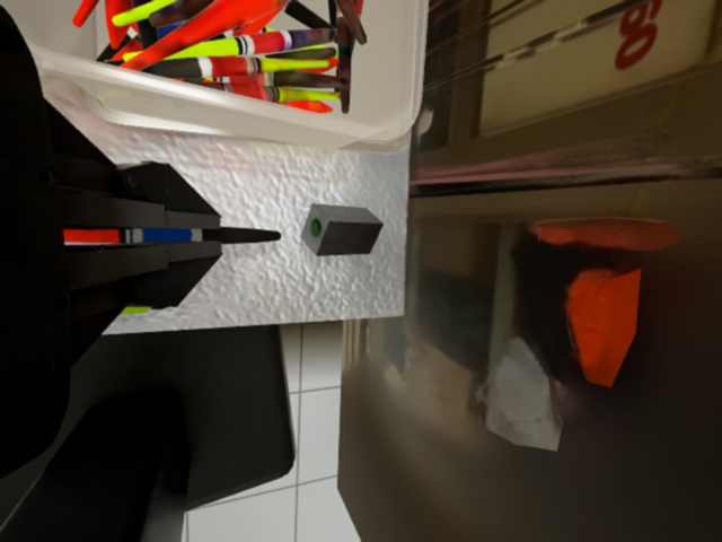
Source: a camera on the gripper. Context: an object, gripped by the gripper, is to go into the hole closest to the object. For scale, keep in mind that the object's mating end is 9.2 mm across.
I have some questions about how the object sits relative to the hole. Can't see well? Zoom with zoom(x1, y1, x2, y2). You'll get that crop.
zoom(240, 190, 370, 320)
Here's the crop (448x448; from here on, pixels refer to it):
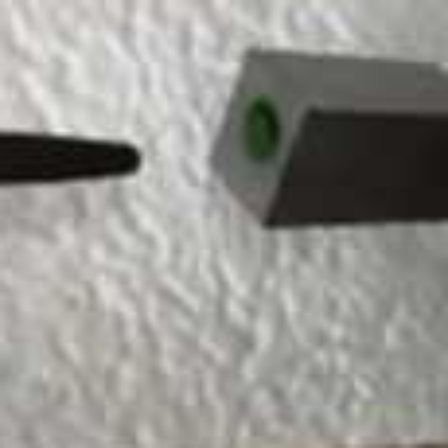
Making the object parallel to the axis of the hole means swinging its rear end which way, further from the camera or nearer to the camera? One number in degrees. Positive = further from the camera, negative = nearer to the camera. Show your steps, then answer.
If it were straight, the object would be seen about 60° from end-on
It's seen about 63° from end-on
Its rear end leans 63 - 60 = 3° further from the camera, so its leading end points nearer to the camera
So: -3
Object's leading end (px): (137, 159)
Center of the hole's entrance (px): (260, 131)
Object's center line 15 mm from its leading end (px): (47, 158)
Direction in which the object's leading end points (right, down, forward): [0.76, -0.06, 0.64]
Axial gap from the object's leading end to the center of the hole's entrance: 24.3 mm
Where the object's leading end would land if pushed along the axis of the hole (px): (260, 160)
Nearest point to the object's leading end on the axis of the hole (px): (136, 128)
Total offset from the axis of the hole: 5.0 mm
